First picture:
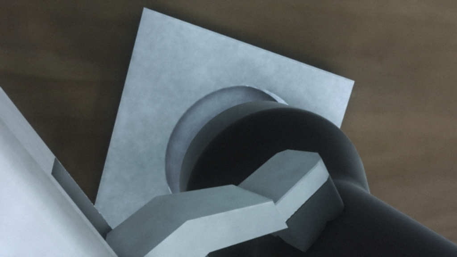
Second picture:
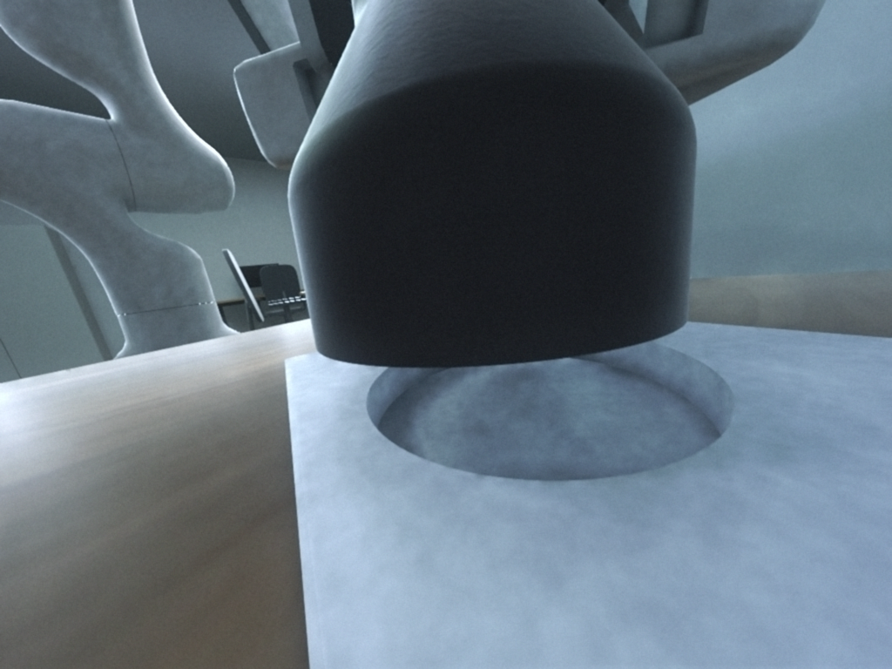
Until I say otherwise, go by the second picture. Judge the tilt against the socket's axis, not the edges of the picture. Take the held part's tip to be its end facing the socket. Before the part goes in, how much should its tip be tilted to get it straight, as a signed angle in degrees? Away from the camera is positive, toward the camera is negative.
+4°
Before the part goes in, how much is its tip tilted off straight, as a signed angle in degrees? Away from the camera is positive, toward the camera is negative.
-4°
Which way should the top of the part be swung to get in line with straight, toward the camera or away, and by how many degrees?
Toward the camera, 4°
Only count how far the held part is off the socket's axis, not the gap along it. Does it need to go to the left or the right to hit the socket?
right
